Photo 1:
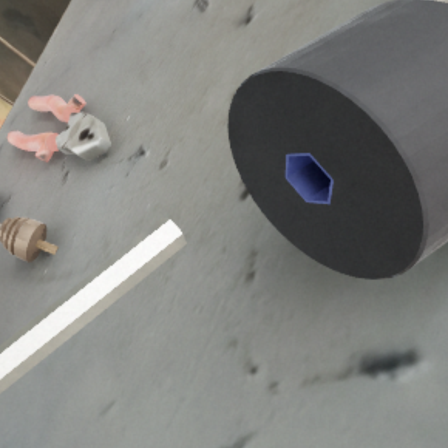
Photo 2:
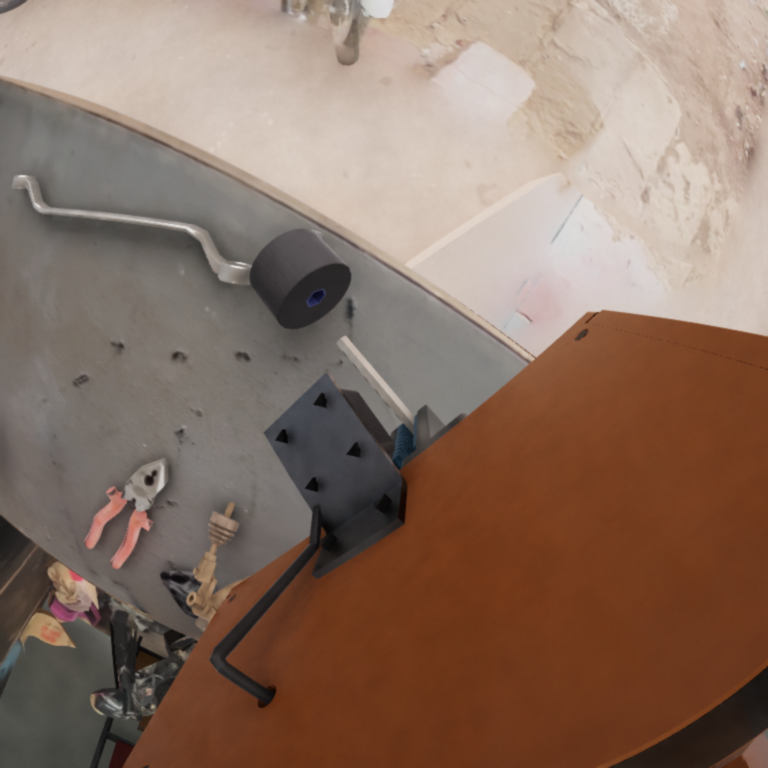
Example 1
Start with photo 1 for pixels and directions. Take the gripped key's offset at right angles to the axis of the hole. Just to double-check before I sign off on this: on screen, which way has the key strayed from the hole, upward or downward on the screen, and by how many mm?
Upward, 5.6 mm

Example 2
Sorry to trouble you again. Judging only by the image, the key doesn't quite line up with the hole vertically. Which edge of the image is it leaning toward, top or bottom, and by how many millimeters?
Top, 5.6 mm

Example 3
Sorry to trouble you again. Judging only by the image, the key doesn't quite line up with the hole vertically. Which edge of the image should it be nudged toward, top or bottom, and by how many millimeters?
Bottom, 5.6 mm

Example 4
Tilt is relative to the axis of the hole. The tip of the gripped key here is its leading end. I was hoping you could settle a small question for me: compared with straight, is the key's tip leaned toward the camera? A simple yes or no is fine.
Yes

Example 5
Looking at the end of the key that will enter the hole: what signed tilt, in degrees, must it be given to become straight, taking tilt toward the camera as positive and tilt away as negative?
-6°

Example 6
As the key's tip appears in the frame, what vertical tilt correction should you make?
Tip tilted down
